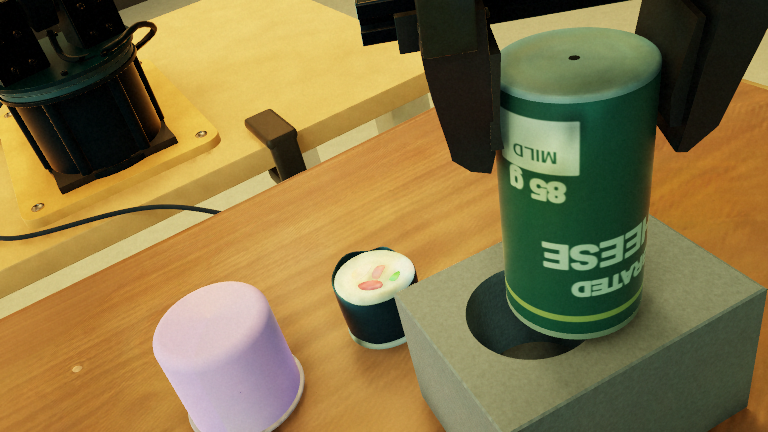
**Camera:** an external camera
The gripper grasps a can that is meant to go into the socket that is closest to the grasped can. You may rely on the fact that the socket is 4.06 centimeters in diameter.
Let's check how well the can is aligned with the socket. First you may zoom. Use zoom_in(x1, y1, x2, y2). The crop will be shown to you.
zoom_in(310, 0, 740, 430)
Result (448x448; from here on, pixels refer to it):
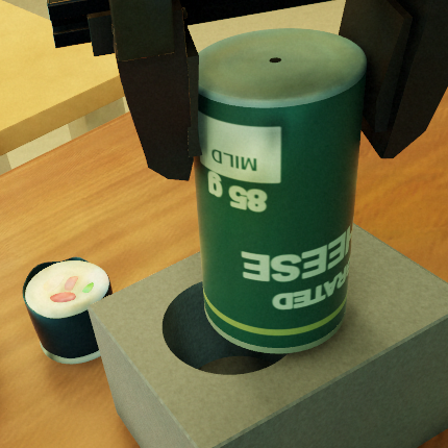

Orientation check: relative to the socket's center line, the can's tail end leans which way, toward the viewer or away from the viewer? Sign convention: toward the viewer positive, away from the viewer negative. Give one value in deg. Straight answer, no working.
-0.7

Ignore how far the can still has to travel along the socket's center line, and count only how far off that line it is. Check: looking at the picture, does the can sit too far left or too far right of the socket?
Too far right

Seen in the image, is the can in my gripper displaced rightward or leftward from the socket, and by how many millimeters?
Rightward, 12.8 mm

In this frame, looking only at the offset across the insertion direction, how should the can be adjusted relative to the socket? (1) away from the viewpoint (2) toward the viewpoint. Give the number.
2

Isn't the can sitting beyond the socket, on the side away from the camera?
Yes
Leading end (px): (273, 304)
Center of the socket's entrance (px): (230, 321)
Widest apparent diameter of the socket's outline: 139 px
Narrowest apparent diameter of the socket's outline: 99 px
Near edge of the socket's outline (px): (233, 374)
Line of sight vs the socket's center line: 44.6°
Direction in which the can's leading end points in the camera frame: [0.16, 0.80, 0.58]
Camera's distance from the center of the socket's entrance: 21.3 cm
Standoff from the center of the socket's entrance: 2.2 mm
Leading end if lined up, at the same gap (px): (229, 316)
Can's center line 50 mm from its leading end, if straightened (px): (264, 162)
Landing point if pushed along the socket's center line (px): (273, 310)
